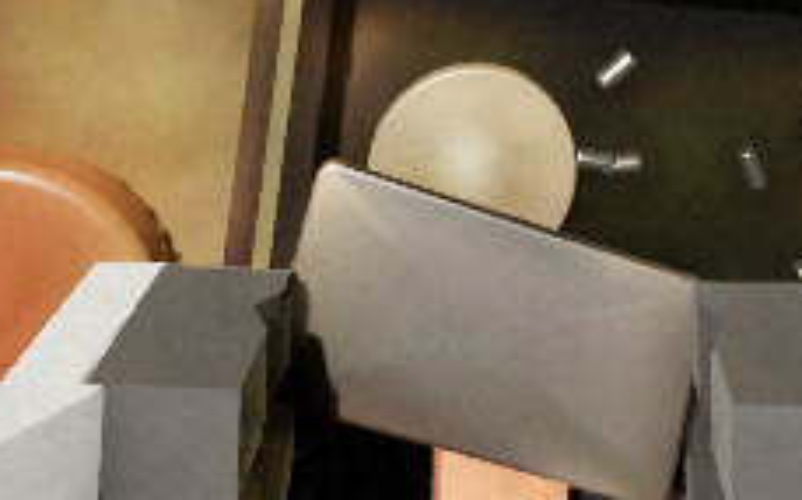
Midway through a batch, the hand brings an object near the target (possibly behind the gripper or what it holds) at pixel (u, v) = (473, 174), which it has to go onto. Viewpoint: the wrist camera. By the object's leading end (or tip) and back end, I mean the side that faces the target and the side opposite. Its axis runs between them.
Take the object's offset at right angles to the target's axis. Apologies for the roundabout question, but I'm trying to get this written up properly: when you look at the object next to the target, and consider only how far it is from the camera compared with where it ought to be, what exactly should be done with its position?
Move it closer to the camera

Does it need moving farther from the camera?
No.

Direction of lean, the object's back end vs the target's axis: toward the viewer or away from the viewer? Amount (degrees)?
15° toward
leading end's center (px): x=491, y=322
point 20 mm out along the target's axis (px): x=489, y=291

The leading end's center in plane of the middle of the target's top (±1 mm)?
no
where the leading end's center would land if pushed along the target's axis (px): x=474, y=195
